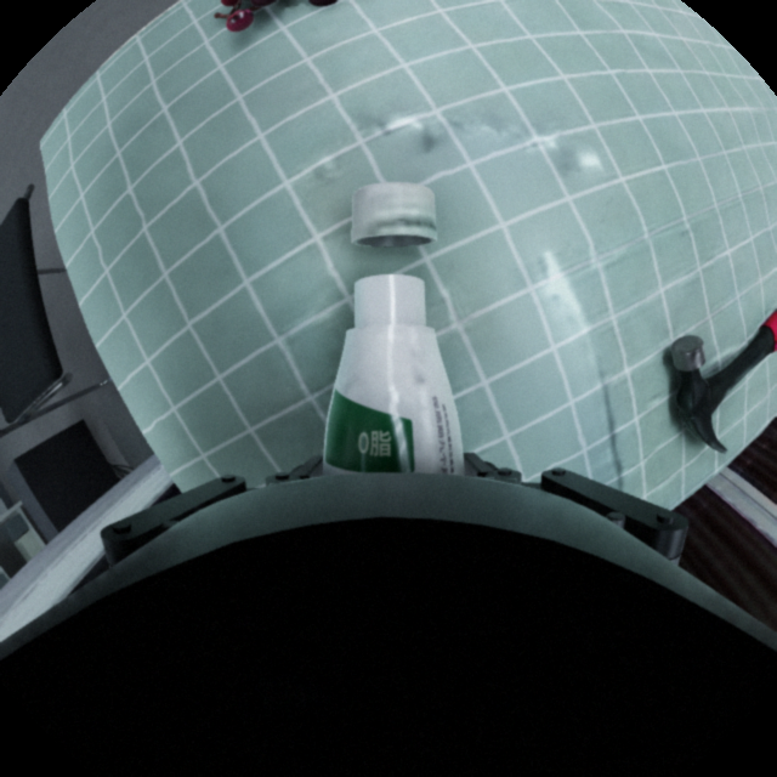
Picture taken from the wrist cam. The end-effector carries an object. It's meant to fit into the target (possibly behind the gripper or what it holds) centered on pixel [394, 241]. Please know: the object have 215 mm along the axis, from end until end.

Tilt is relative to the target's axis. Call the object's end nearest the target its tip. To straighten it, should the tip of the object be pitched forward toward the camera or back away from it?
The tip should be pitched forward toward the camera.

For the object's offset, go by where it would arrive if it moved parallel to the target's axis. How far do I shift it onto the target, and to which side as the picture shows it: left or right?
2.6 mm to the right

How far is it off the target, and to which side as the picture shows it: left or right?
2.6 mm to the left

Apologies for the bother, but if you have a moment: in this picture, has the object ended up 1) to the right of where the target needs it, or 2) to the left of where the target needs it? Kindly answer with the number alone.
2
